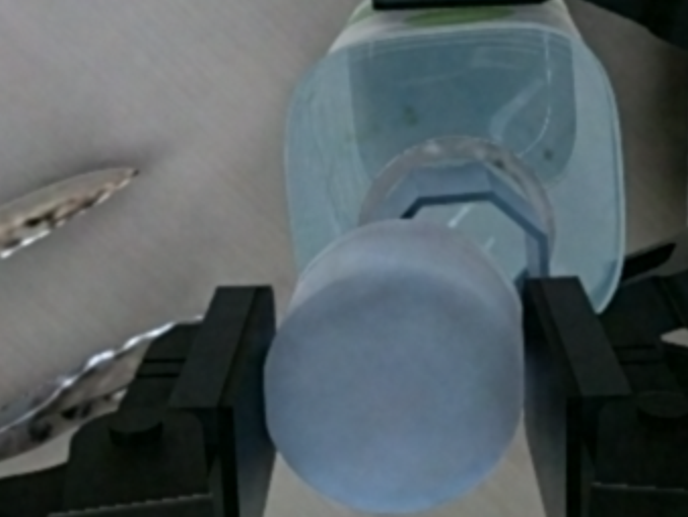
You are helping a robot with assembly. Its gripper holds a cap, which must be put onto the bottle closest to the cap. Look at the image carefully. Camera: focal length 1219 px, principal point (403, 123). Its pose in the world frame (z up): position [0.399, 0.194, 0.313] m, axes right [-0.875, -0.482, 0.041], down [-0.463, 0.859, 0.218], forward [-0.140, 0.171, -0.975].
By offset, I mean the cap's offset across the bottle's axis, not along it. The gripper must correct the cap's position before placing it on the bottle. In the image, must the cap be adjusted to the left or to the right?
To the right
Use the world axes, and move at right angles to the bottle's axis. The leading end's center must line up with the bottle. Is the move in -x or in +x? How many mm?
6 mm -x
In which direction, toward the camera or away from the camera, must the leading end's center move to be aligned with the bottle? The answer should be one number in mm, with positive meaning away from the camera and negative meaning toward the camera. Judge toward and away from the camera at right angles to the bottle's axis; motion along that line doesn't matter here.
-1
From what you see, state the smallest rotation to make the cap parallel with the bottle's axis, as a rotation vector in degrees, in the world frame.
[1, -1, 0]
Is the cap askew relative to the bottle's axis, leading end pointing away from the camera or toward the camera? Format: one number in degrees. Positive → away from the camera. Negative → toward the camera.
0
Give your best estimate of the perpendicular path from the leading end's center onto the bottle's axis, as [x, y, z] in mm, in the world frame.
[-6.4, -6.7, 0.0]
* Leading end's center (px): (404, 331)
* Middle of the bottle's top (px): (462, 279)
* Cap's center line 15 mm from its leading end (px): (406, 379)
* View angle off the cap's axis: 23 degrees
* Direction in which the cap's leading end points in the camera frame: [-0.01, -0.22, 0.97]
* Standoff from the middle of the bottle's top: 13 mm
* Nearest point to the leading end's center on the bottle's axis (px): (470, 311)
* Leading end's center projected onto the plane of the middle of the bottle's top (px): (401, 298)
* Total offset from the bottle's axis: 9 mm
